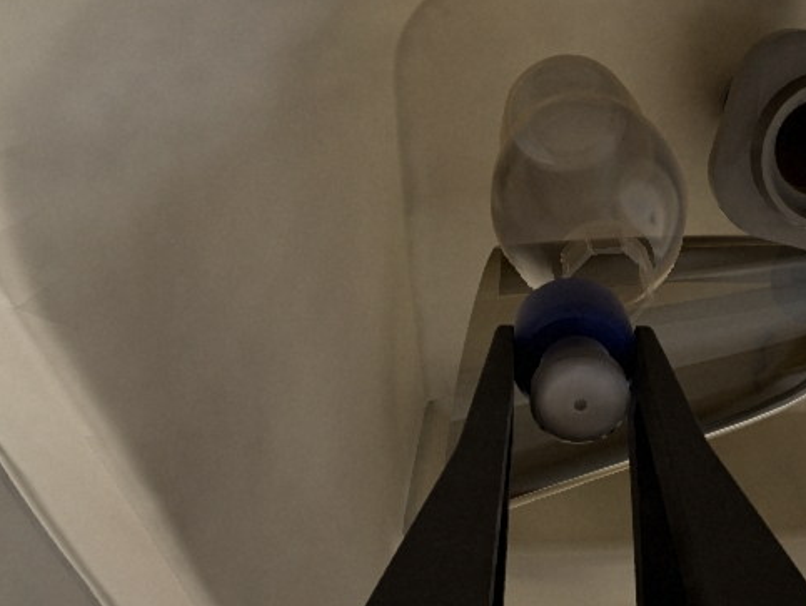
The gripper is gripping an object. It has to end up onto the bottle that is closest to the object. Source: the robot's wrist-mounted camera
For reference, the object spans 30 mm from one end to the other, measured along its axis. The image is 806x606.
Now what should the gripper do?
Tilt the object's tail end 5.3 degrees away from the camera, pivoting on its leading end. Shift the object 0.0099 m right and 0.0077 m toward the camera. Then slide it straight on.
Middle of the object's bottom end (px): (571, 333)
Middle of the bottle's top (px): (609, 289)
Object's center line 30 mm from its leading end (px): (580, 405)
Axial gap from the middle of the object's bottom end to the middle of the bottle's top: 0.0033 m
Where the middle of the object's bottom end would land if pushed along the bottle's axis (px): (570, 326)
